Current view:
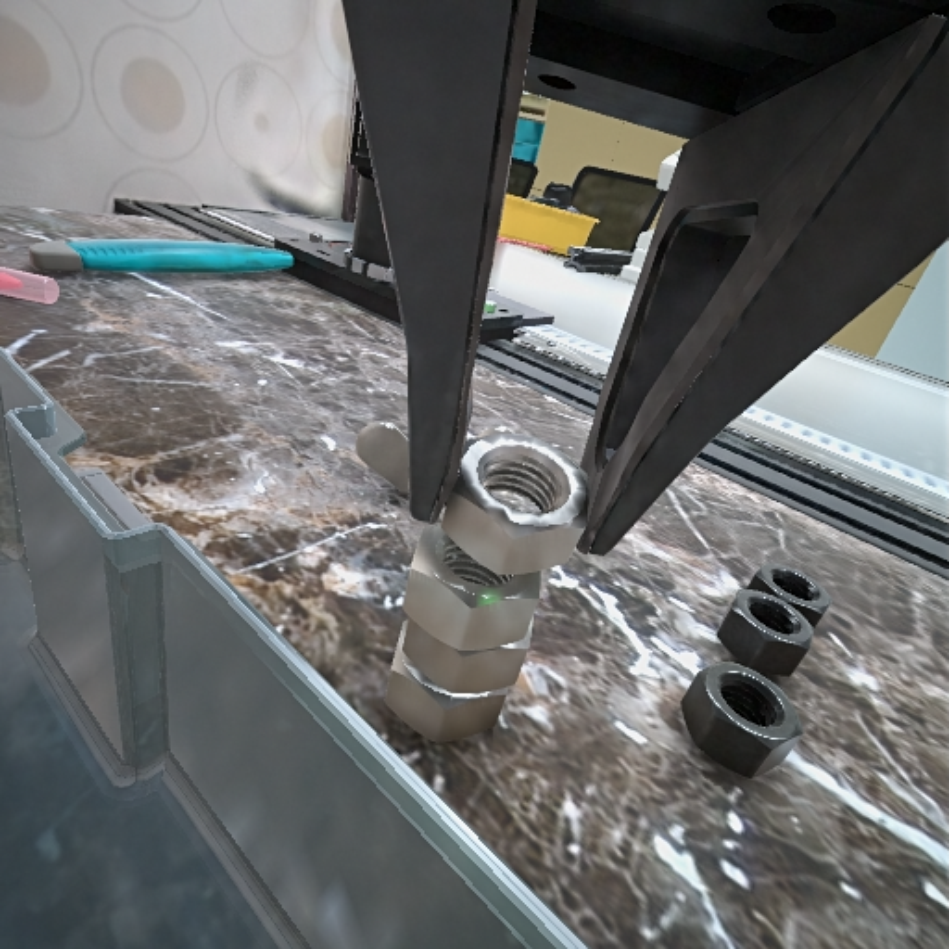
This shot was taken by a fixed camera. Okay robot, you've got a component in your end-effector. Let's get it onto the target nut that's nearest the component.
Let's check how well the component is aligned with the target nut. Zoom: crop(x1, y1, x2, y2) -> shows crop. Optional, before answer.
crop(280, 380, 600, 700)
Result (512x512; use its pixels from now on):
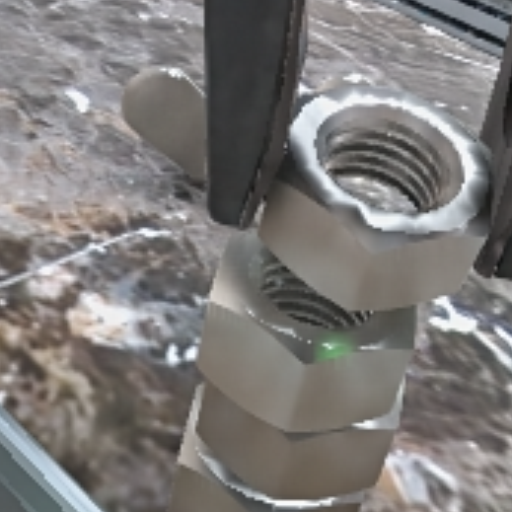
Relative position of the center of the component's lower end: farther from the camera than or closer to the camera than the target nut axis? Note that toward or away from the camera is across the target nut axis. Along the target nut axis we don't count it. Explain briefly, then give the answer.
Lower end at [363, 228], target nut at [320, 280]
Gap along the axis ≈ 5.7 mm
Pushed straight on, it lands at [351, 266]
Its miss has a component of 22.3 px farther from the camera
Scale that way ≈ 4.82 px/mm
Offset = 22.3 / 4.82 = 4.6 mm
=> farther
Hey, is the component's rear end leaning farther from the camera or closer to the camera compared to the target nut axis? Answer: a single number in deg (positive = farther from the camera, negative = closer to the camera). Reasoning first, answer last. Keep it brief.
If it were straight, the component would be seen about 58° from end-on
It's seen about 44° from end-on
Its rear end leans 58 - 44 = 14° closer to the camera, so its lower end points farther from the camera
=> -14
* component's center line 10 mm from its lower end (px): [385, 169]
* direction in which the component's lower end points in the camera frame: [-0.21, 0.71, 0.68]
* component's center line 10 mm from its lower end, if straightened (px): [384, 156]
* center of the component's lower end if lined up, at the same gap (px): [331, 240]
